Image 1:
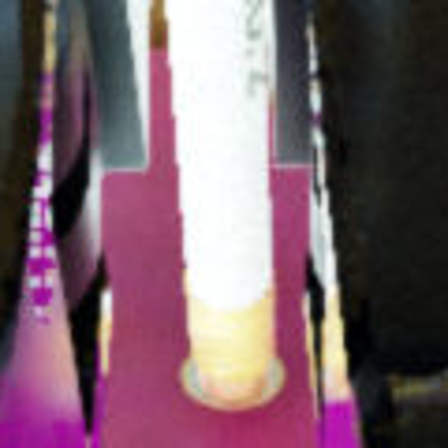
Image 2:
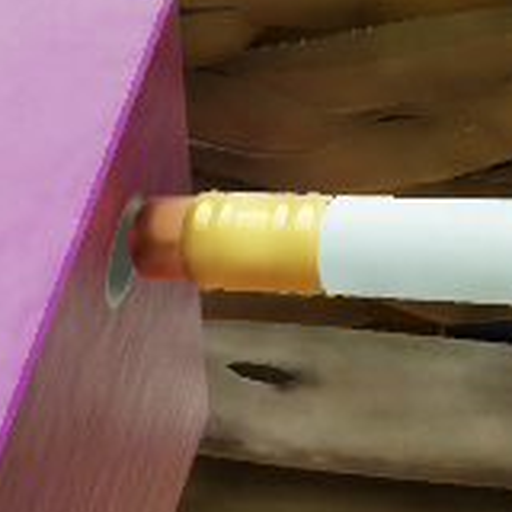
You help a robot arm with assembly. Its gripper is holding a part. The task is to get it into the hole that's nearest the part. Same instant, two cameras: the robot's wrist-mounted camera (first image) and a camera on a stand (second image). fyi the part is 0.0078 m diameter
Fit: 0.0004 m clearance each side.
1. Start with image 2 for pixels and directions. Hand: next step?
Swing the part's tail end 8.2° toward the bottom of the picture and 12.9° further from the camera, pivoting on its leading end. Shift the part 1.4 mm toward the bottom of the picture and 2.8 mm further from the camera. Then guide it straight in.
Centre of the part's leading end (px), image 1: (234, 381)
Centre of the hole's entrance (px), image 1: (232, 373)
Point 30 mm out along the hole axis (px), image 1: (224, 105)
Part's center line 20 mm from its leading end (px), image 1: (227, 245)
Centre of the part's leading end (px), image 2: (141, 238)
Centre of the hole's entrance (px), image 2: (125, 252)
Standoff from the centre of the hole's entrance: 1.7 mm
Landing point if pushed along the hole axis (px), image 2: (121, 234)
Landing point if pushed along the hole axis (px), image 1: (235, 395)
